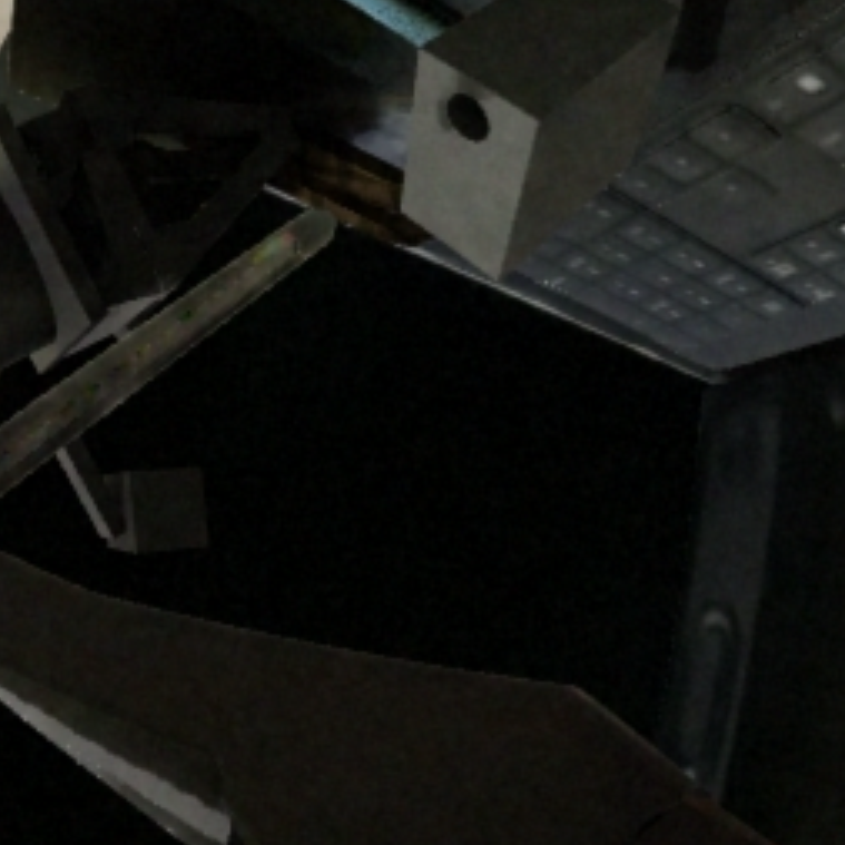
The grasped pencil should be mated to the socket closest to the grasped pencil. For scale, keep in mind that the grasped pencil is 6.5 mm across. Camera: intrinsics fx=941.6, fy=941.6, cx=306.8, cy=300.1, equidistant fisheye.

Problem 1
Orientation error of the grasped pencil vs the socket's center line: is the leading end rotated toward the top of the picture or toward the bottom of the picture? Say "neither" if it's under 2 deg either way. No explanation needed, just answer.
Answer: neither
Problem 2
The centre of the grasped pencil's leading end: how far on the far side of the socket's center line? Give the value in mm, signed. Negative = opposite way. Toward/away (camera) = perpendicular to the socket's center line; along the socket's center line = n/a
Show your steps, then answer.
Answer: Leading end at (324, 221), socket at (468, 117)
Gap along the axis ≈ 35.7 mm
Pushed straight in, it lands at (455, 126)
Its miss has a component of 15.2 px further from the camera
Scale that way ≈ 3.29 px/mm
Offset = 15.2 / 3.29 = 4.6 mm
So: 4.6
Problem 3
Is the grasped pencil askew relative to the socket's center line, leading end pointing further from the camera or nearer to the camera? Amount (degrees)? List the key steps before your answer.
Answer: If it were straight, the grasped pencil would be seen about 61° from end-on
It's seen about 38° from end-on
Its tail end leans 61 - 38 = 23° nearer to the camera, so its leading end points further from the camera
So: 23 deg further
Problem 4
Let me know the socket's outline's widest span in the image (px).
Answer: 55
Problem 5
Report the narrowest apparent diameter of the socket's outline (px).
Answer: 34
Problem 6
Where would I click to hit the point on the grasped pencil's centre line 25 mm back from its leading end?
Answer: (242, 281)
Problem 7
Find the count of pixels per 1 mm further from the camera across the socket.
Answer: 3.4
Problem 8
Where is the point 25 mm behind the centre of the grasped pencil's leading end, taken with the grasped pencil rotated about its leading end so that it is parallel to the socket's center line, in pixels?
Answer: (215, 302)
